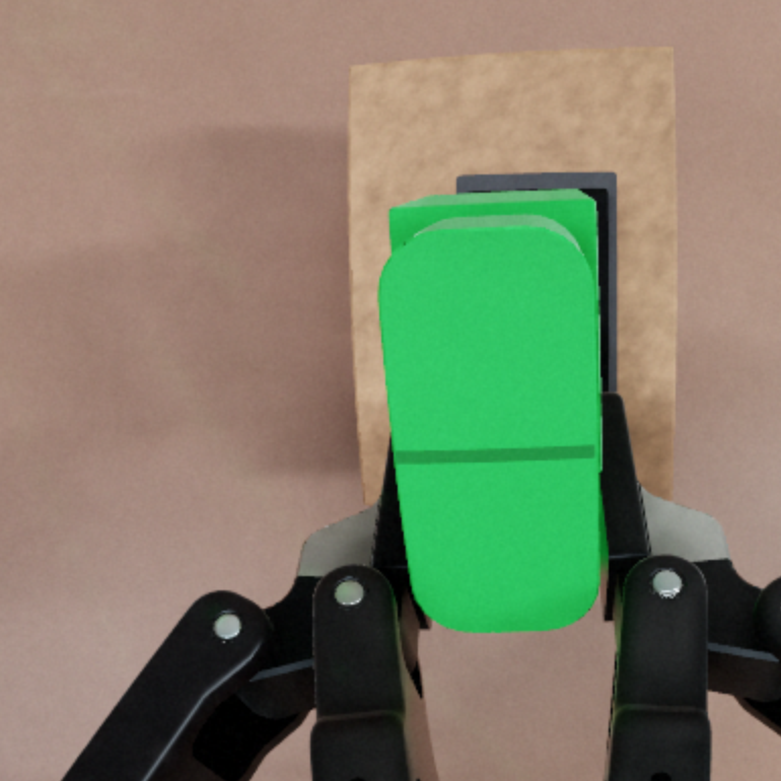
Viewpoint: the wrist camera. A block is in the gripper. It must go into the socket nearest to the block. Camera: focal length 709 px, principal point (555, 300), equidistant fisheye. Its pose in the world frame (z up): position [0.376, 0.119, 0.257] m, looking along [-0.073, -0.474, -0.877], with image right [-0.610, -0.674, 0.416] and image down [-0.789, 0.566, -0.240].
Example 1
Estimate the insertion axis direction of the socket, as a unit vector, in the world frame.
[-0.08, -0.62, -0.78]
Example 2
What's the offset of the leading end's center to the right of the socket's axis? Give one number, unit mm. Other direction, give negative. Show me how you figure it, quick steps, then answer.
Leading end at (509, 345), socket at (536, 325)
Gap along the axis ≈ 32.7 mm
Pushed straight in, it lands at (536, 324)
Its miss has a component of 0.1 px left
Scale that way ≈ 3.92 px/mm
Offset = 0.1 / 3.92 = 0.0 mm
So: 0.0
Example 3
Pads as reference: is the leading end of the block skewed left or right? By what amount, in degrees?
1° right
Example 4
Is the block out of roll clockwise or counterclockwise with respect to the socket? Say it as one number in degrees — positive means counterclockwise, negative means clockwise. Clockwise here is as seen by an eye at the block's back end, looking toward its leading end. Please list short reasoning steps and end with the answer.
Across its leading end, its midline runs from (434, 348) to (585, 342)
Matched to the socket, that would run from (433, 346) to (585, 343)
So it's rolled about 1° counterclockwise
So: 1
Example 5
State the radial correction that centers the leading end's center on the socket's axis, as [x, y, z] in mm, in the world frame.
[-0.1, 0.1, 0.0]
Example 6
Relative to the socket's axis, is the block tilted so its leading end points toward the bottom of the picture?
No
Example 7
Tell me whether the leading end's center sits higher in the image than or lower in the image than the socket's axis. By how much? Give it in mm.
0.1 mm higher
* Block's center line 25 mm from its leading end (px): (504, 382)
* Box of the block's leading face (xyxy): [424, 188, 588, 485]
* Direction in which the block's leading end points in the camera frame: [-0.03, -0.19, 0.98]
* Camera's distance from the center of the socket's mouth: 17.8 cm
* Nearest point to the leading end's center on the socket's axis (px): (509, 345)
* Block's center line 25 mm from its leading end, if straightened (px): (479, 368)
